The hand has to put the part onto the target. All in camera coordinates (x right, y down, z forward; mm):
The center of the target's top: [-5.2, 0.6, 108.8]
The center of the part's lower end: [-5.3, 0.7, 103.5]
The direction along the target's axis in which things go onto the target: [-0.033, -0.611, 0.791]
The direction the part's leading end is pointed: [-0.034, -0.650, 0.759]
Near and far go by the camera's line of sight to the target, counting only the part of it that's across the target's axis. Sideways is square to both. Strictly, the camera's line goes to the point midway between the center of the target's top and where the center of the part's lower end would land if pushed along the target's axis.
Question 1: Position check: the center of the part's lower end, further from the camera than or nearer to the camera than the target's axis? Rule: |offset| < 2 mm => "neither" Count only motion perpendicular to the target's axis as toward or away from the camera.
Nearer
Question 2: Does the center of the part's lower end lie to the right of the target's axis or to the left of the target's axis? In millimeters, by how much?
0.4 mm left
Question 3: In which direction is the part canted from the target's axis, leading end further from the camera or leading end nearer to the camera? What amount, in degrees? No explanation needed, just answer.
3 degrees nearer
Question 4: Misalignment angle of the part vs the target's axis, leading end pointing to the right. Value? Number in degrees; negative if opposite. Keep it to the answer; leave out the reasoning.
0
